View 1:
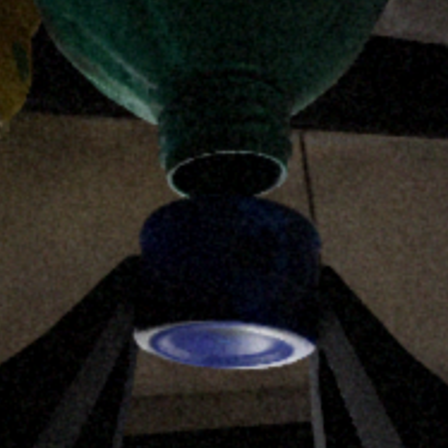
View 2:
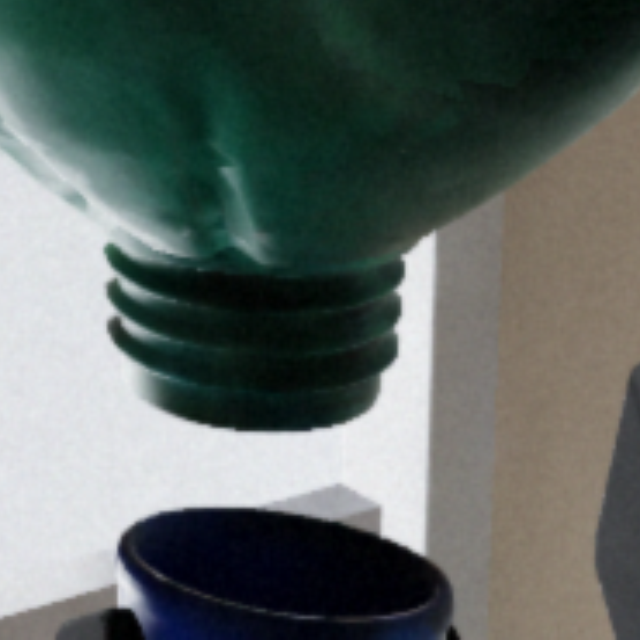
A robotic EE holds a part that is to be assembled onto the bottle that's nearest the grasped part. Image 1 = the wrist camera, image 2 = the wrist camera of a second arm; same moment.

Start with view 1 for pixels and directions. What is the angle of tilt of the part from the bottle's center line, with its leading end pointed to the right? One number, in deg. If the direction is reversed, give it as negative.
6
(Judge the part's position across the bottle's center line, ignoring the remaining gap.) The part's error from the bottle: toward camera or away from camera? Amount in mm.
Toward camera, 9 mm.
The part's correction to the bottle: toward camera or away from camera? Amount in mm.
Away from camera, 9 mm.
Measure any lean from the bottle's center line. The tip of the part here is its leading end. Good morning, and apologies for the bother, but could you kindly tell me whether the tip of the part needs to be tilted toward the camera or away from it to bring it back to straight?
Toward
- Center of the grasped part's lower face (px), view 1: [230, 235]
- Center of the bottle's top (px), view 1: [227, 178]
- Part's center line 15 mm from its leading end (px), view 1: [226, 315]
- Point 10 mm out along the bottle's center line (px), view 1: [230, 221]
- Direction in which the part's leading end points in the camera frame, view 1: [0.03, -0.77, 0.64]
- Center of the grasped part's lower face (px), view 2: [282, 560]
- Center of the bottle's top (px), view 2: [249, 382]
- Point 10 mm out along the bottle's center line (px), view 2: [247, 471]
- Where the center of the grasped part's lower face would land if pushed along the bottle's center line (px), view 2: [285, 413]
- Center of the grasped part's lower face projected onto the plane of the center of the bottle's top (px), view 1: [226, 160]
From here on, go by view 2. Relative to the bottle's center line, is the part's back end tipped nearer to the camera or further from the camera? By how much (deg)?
8° nearer
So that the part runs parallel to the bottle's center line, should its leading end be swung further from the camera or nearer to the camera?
Nearer
